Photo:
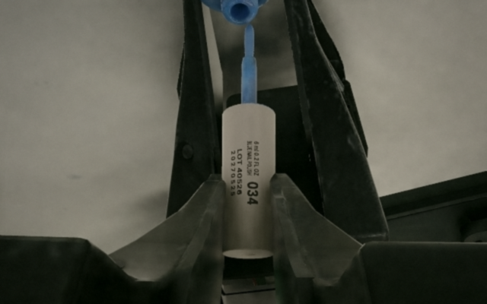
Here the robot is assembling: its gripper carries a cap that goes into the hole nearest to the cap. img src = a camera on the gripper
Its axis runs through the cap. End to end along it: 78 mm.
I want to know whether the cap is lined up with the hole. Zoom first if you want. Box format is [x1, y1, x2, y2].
[170, 0, 300, 130]
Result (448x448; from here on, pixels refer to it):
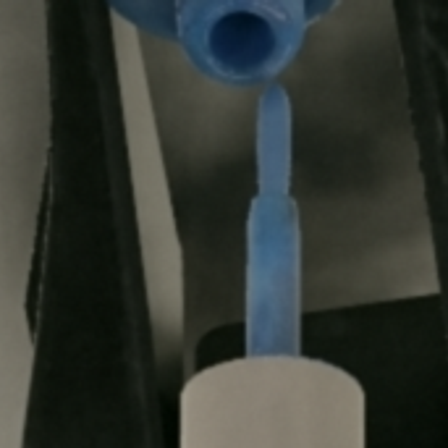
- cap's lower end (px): (274, 87)
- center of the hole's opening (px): (241, 41)
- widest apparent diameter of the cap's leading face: 28 px
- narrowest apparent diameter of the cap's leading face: 17 px
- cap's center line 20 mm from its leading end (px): (273, 262)
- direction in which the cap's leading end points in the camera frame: [0.01, -0.93, 0.38]
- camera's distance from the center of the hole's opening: 16.9 cm
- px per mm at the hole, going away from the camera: 9.0
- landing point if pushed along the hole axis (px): (273, 75)
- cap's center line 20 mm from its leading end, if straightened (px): (285, 213)
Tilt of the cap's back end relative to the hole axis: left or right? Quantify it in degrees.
4.3 degrees left
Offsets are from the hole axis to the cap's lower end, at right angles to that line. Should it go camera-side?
Yes.
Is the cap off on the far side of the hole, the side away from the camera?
Yes
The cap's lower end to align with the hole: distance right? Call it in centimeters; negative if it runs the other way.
-0.3
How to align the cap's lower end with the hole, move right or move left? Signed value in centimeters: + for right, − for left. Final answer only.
-0.3
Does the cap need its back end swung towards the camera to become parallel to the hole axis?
yes
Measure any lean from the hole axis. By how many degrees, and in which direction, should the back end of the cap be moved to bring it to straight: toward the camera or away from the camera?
19.1°, toward the camera
